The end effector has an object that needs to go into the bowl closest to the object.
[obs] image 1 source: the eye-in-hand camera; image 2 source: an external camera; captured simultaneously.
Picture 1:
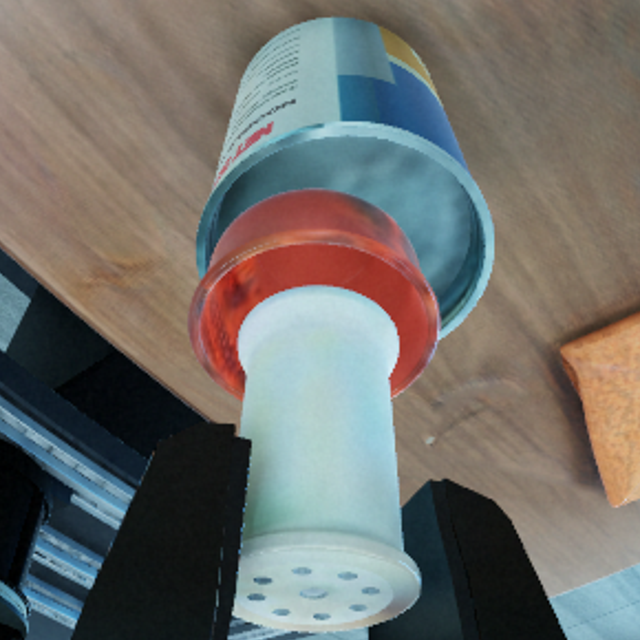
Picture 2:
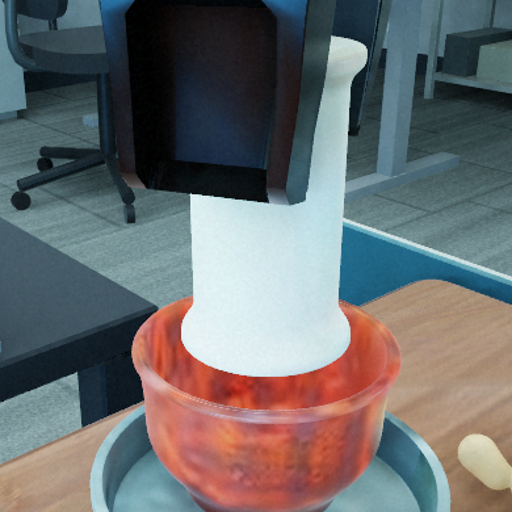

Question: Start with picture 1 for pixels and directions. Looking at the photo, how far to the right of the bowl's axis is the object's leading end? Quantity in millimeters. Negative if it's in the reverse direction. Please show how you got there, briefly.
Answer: Leading end at [318, 346], bowl at [313, 339]
Gap along the axis ≈ 1.8 mm
Pushed straight in, it lands at [318, 339]
Its miss has a component of 4.3 px to the right
Scale that way ≈ 5.41 px/mm
Offset = 4.3 / 5.41 = 0.8 mm
Final answer: 0.8

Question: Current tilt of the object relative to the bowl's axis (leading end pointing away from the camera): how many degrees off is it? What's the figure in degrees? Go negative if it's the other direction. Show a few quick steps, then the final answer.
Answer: Leading end at [318, 346]
30 mm back along its center line: [315, 483]
If it were straight, that would be at [317, 482]
The difference has a component of 1.6 px further from the camera
At about 3.66 px/mm, that's 1.6 / 3.66 = 0.4 mm
Its tail end leans asin(0.4 / 30) = 1° that way, so its leading end points nearer to the camera
Final answer: -1

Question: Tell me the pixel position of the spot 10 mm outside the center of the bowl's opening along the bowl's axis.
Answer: [313, 378]

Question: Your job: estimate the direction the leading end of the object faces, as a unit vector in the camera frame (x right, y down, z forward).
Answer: [0.04, -0.60, 0.80]

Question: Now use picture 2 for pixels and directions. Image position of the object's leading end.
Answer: [264, 334]

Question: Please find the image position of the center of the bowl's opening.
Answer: [264, 341]

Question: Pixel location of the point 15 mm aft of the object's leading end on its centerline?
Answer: [265, 255]

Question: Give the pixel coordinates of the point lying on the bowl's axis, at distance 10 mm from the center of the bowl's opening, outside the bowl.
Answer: [266, 290]

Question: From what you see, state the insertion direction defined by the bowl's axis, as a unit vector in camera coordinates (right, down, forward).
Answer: [0.02, 0.90, 0.43]

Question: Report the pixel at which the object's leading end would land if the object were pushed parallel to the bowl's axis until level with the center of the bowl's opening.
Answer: [264, 343]
